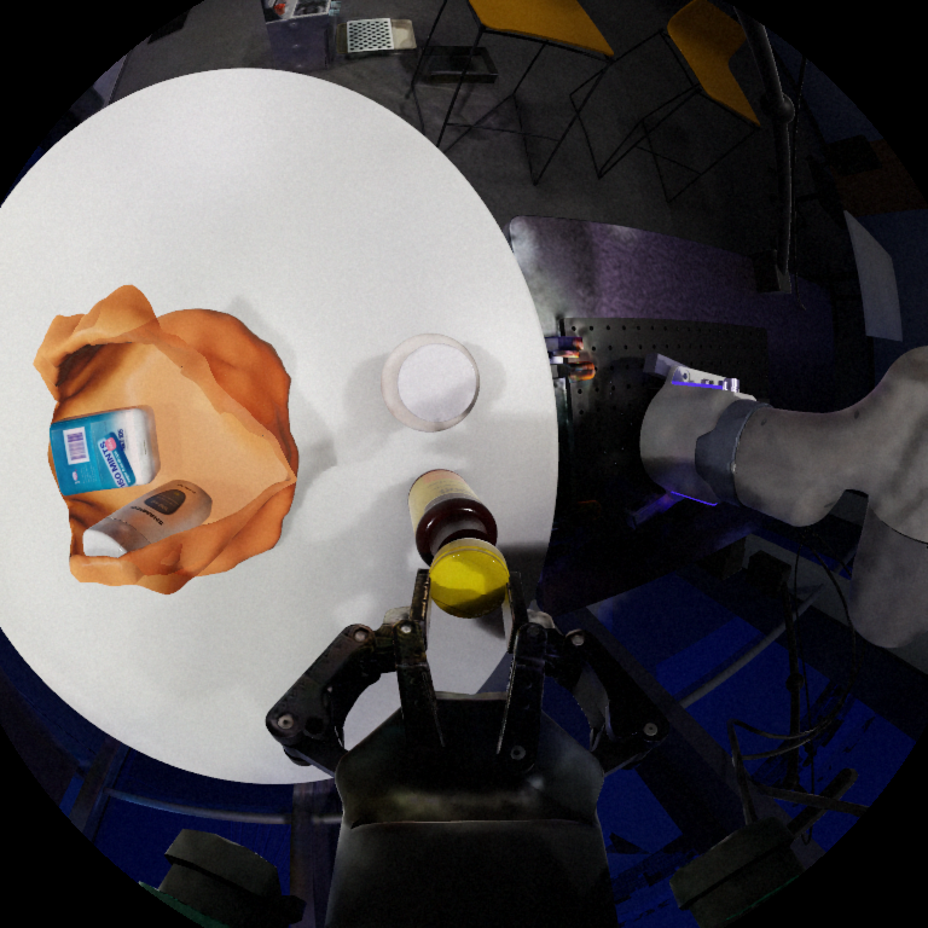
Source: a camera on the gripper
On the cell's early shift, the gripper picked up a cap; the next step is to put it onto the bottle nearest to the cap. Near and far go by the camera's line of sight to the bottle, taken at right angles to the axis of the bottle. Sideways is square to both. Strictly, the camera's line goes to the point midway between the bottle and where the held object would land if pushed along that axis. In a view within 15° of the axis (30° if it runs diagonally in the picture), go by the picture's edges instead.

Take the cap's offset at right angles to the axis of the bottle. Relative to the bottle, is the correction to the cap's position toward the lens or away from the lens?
Toward the lens

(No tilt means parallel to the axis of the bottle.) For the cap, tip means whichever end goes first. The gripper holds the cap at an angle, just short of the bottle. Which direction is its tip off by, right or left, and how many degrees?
Right, 13 degrees
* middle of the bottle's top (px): (466, 556)
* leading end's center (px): (469, 572)
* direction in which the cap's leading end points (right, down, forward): [0.03, -0.23, 0.97]
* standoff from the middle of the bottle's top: 7.5 mm
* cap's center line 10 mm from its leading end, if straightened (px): (473, 582)
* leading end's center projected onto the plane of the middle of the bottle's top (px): (466, 565)
